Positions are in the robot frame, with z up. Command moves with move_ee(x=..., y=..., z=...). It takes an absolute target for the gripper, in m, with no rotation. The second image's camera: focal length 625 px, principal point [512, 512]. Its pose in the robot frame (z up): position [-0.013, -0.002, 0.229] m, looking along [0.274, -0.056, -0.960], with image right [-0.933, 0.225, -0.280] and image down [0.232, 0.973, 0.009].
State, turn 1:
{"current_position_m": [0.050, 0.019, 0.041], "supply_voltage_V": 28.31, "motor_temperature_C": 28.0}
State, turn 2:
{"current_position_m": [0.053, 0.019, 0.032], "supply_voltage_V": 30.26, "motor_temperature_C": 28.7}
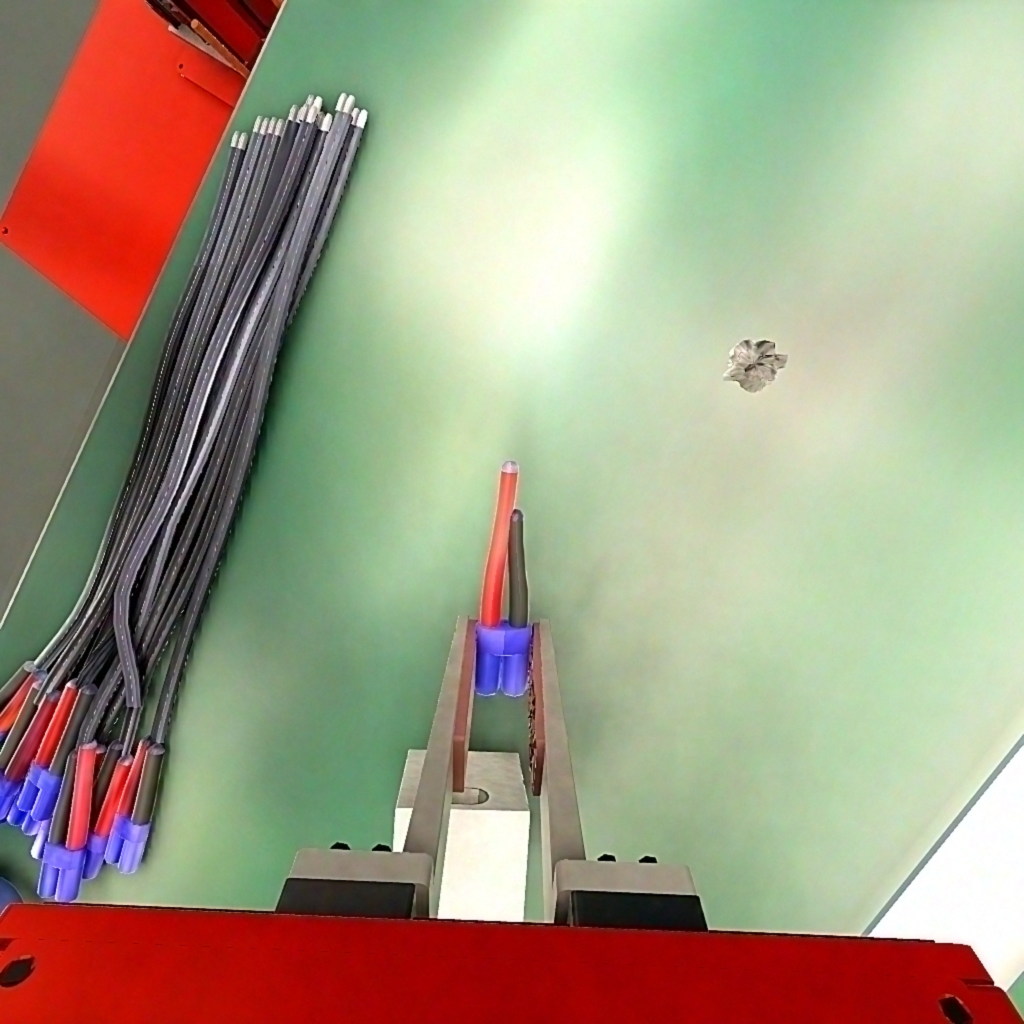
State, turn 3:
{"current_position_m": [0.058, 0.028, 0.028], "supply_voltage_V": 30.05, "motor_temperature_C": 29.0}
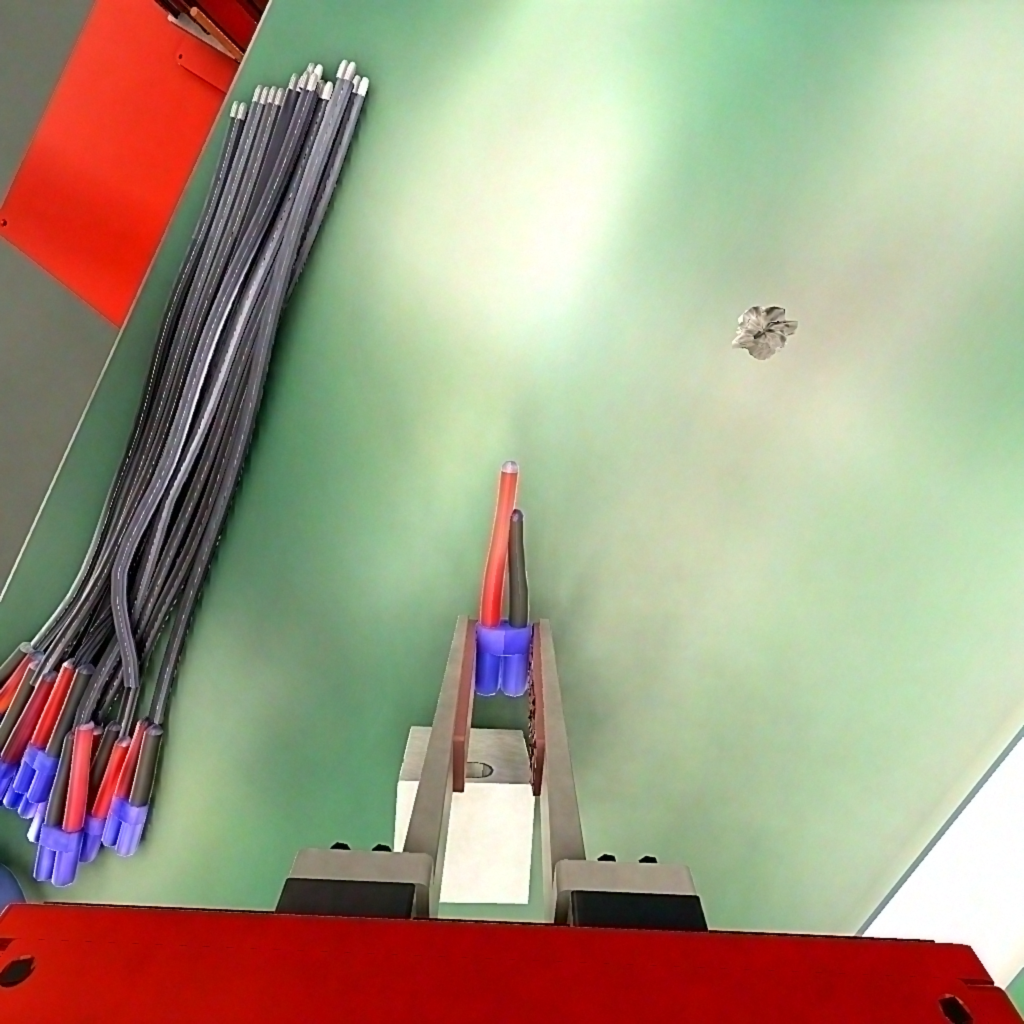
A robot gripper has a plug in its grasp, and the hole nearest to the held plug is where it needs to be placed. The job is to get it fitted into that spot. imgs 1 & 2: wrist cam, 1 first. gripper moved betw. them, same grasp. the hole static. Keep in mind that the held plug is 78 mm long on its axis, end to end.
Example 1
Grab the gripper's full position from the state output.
[0.058, 0.028, 0.028]
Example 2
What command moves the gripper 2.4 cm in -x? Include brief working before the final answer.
Now at [0.058, 0.028, 0.028]
Move by [-0.024, 0.000, 0.000]
x: 0.058 - 0.024 = 0.034
y: 0.028 + 0.000 = 0.028
z: 0.028 + 0.000 = 0.028
=> move_ee(x=0.034, y=0.028, z=0.028)
